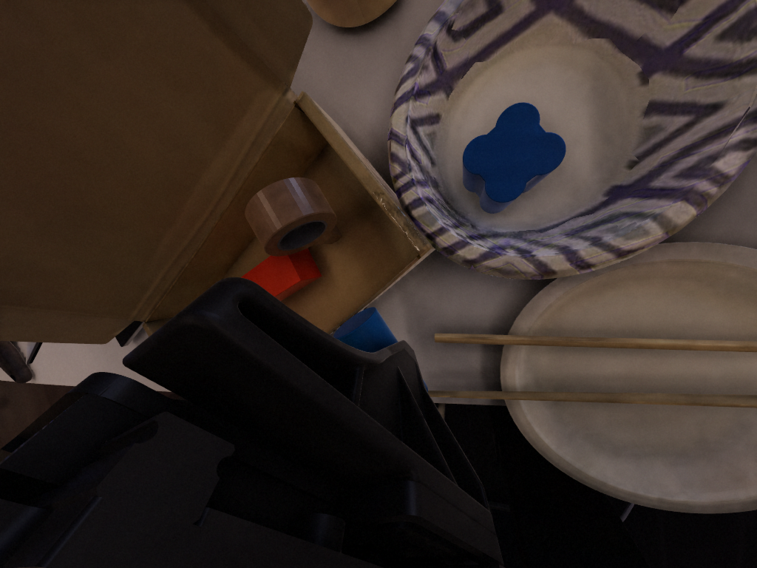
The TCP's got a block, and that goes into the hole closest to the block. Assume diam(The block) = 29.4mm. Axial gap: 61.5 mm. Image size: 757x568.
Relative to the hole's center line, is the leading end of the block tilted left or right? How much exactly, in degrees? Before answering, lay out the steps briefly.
Leading end at (354, 321)
20 mm back along its center line: (373, 348)
If it were straight, that would be at (372, 352)
The difference has a component of 2.6 px right
At about 1.75 px/mm, that's 2.6 / 1.75 = 1.5 mm
Its back end leans asin(1.5 / 20) = 4° that way, so its leading end points left
Answer: Left, 4°
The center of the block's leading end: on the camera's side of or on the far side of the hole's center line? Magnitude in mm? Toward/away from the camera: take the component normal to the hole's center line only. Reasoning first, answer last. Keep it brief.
Leading end at (354, 321), hole at (303, 236)
Gap along the axis ≈ 61.5 mm
Pushed straight in, it lands at (301, 230)
Its miss has a component of 5.7 px towards the camera
Scale that way ≈ 0.66 px/mm
Offset = 5.7 / 0.66 = 8.6 mm
Answer: Camera's side, 8.6 mm
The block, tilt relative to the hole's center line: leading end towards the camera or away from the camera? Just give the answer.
Towards
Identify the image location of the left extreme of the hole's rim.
(280, 247)
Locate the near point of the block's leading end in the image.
(358, 327)
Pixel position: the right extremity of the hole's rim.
(325, 225)
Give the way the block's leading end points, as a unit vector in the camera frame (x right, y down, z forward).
[-0.54, -0.83, -0.16]
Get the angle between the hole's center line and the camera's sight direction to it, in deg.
69°
